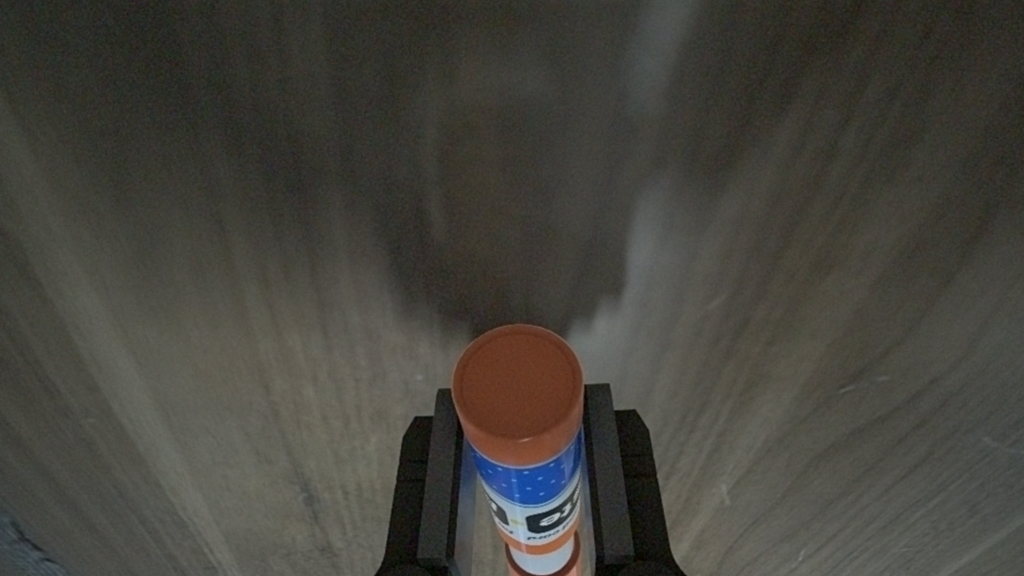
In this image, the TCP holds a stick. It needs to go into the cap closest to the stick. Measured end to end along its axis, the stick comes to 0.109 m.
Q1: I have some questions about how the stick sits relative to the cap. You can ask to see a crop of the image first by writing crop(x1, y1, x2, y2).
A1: crop(430, 346, 660, 576)
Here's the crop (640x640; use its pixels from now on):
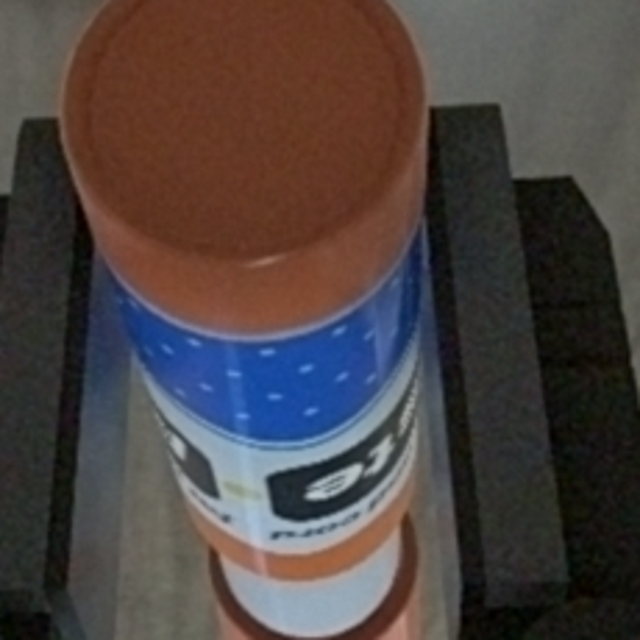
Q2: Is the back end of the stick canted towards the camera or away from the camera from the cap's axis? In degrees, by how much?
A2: 10 degrees towards
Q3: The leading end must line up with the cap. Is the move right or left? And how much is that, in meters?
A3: 0.0003 m right
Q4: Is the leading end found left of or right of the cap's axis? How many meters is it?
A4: 0.0003 m left
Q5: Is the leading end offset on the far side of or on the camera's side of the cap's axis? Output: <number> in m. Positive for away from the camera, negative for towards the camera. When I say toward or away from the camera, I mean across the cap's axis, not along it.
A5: -0.0018
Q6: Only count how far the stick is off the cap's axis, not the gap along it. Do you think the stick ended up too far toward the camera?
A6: Yes
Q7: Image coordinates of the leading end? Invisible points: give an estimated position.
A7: [309, 541]
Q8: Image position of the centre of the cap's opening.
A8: [313, 551]
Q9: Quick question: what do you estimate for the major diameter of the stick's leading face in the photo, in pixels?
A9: 187
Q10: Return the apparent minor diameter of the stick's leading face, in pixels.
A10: 178
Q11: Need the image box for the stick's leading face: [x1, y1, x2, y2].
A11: [220, 450, 399, 637]
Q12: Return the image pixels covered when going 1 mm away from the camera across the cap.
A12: 8.3
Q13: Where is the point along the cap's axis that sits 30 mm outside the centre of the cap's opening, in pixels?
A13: [299, 428]
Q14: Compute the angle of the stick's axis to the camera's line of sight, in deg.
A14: 15
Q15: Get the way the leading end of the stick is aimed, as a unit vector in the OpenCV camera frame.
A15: [0.08, 0.59, 0.80]
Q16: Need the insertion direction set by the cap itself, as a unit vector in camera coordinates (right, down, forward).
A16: [0.08, 0.72, 0.69]
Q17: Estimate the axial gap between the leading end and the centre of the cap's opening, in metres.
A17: 0.0068
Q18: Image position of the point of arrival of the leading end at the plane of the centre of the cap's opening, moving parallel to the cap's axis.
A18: [312, 566]
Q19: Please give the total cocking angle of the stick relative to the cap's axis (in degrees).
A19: 10
